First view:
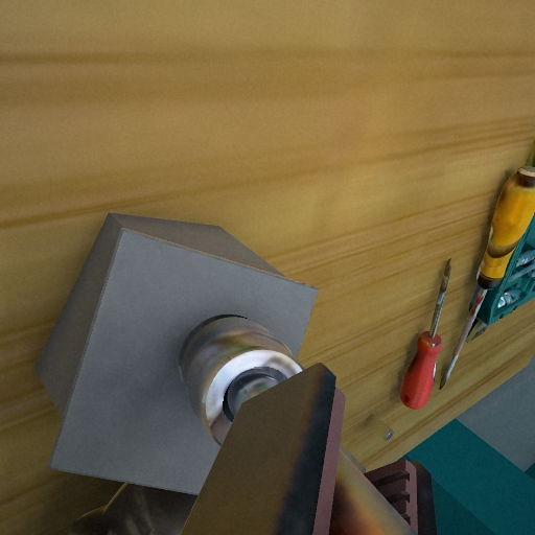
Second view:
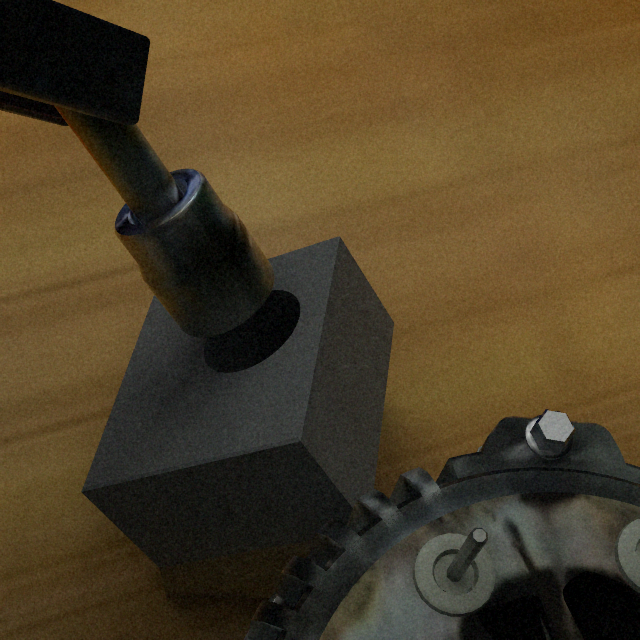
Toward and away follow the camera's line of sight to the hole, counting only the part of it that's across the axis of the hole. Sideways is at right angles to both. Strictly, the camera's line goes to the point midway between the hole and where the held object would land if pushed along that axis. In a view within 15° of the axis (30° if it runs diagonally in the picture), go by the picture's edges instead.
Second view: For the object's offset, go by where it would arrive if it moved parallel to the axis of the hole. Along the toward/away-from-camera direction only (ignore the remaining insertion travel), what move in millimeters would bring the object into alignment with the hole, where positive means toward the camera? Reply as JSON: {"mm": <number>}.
{"mm": 1.9}
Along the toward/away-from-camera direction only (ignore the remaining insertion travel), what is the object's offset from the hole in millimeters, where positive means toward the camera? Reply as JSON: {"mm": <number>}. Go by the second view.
{"mm": -1.9}
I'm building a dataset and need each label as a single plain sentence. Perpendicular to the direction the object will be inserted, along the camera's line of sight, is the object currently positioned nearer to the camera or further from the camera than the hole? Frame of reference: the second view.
It is positioned further from the camera.
